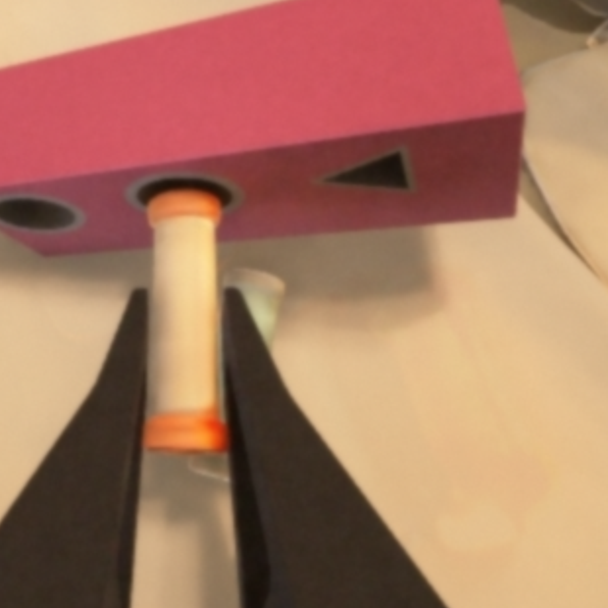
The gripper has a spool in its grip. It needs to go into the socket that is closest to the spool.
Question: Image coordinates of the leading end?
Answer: (183, 202)
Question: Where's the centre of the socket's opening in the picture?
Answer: (183, 197)
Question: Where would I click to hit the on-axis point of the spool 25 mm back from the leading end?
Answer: (184, 298)
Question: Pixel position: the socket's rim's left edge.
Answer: (135, 195)
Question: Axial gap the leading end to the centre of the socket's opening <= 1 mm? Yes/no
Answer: Yes
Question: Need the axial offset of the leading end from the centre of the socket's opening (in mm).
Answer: 0.6
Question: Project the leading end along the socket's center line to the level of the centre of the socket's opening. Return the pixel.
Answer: (183, 200)
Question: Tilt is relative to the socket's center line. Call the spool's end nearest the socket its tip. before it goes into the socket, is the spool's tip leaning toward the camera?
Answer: no
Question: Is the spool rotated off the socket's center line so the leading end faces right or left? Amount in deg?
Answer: 2 degrees left
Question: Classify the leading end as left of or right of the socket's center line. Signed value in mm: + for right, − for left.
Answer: 0.0
